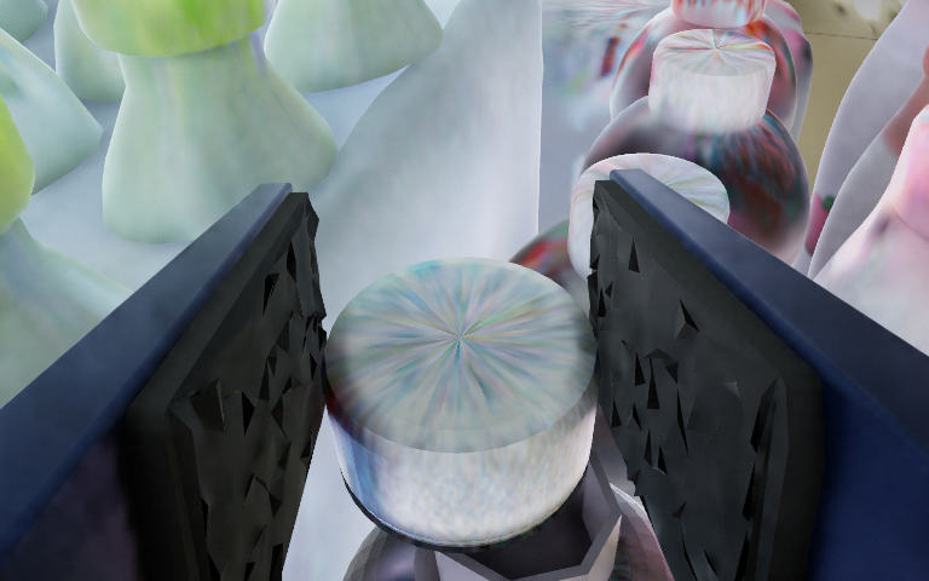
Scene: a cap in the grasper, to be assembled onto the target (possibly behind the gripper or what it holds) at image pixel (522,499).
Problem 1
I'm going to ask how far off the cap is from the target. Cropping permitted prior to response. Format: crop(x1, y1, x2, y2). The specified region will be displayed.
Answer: crop(210, 61, 730, 581)
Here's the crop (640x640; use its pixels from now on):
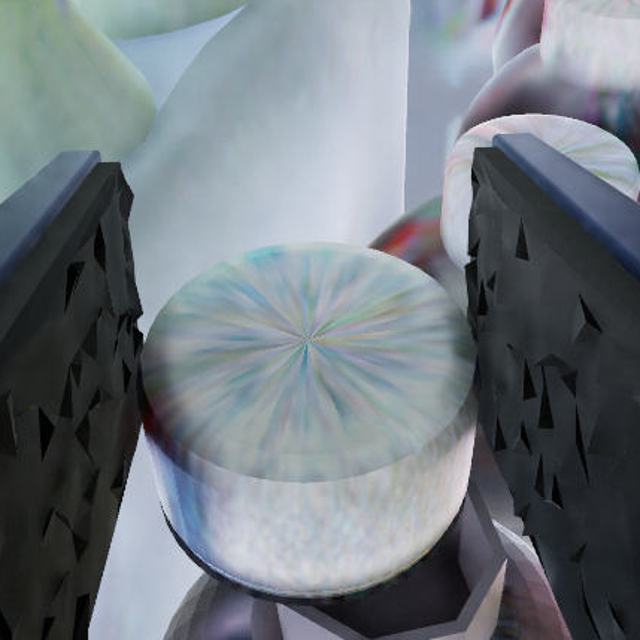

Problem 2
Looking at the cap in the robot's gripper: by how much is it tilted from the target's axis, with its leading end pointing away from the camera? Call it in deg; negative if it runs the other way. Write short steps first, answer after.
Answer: If it were straight, the cap would be seen about 39° from end-on
It's seen about 37° from end-on
Its top leans 39 - 37 = 2° closer to the camera, so its leading end points farther from the camera
Final answer: 2

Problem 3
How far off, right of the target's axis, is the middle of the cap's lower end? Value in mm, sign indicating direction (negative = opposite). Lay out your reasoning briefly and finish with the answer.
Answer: Leading end at (312, 464), target at (384, 540)
Gap along the axis ≈ 11.6 mm
Pushed straight on, it lands at (316, 530)
Its miss has a component of 67.6 px left
Scale that way ≈ 9.0 px/mm
Offset = 67.6 / 9.0 = 7.5 mm
Final answer: -7.5

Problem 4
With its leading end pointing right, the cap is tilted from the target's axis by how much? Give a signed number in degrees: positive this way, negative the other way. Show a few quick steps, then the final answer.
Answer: Leading end at (312, 464)
10 mm back along its center line: (309, 401)
If it were straight, that would be at (308, 399)
The difference has a component of 0.4 px right
At about 10.31 px/mm, that's 0.4 / 10.31 = 0.0 mm
Its top leans asin(0.0 / 10) = 0° that way
Final answer: 0

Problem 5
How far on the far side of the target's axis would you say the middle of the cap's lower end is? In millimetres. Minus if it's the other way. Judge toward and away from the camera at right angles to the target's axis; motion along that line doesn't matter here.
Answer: 1.4

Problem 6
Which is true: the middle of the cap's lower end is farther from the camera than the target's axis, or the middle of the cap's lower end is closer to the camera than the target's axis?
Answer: Farther

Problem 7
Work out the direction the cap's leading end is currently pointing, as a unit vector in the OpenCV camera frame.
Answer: [0.03, 0.75, 0.67]

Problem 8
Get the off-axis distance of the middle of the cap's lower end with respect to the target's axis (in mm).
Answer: 7.6
